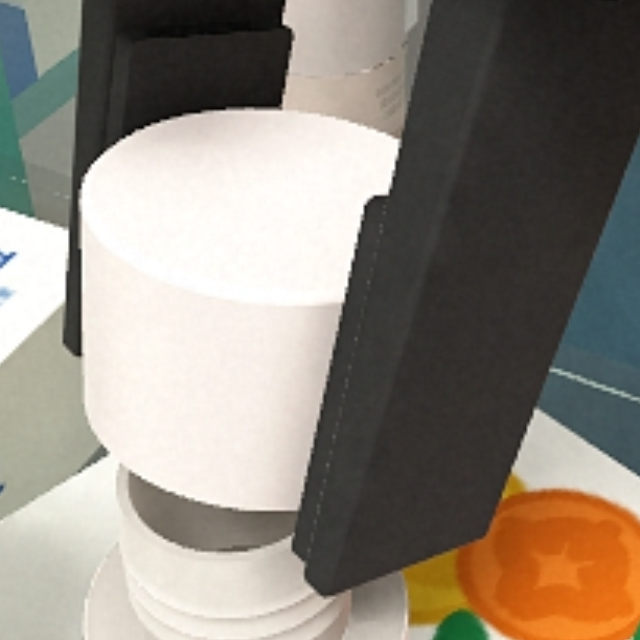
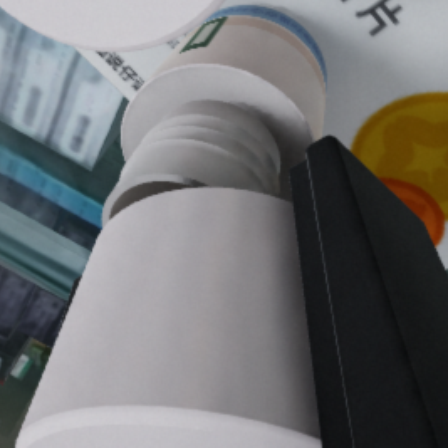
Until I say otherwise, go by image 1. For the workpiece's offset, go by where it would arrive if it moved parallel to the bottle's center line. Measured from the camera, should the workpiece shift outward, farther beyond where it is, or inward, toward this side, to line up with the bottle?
Inward
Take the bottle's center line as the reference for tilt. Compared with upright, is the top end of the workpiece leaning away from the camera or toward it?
away
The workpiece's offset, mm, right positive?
4 mm
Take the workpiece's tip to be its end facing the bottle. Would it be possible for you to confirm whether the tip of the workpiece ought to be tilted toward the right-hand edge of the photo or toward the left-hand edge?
It ought to be tilted toward the right-hand edge.
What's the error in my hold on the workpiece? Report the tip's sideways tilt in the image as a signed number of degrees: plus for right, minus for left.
-7°
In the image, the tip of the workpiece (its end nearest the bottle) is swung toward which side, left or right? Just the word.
left
